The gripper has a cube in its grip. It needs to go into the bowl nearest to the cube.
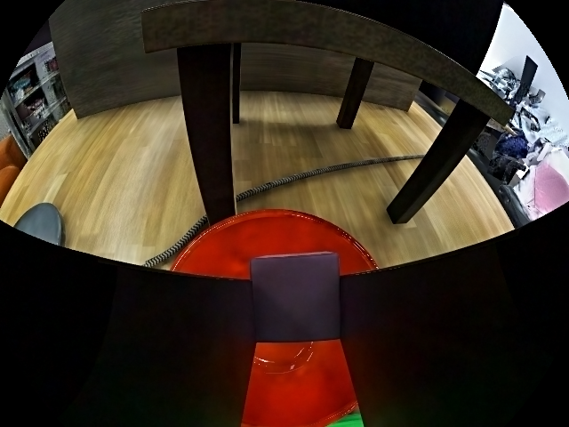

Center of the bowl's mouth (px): (282, 314)
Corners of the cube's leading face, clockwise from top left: (264, 254), (328, 251), (331, 315), (268, 317)
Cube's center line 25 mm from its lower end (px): (295, 302)
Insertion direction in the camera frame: [-0.12, 0.58, 0.81]
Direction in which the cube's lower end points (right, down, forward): [0.09, 0.16, 0.98]
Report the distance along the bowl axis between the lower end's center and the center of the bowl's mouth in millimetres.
Can't tell exactly from nearly end-on: probably 2 to 13 mm. A look from the side would help.
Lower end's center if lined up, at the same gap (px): (285, 311)
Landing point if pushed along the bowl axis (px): (294, 291)
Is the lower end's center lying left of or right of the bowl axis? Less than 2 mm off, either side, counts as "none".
Right
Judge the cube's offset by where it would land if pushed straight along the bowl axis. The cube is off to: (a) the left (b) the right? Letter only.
b
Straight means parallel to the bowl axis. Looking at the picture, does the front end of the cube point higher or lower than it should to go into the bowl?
higher
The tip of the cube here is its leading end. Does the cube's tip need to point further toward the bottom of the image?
Yes
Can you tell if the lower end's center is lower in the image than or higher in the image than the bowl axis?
Higher
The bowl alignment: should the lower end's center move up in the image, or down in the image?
Down
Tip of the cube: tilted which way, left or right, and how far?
11° to the right
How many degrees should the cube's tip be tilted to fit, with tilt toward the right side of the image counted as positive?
-11°
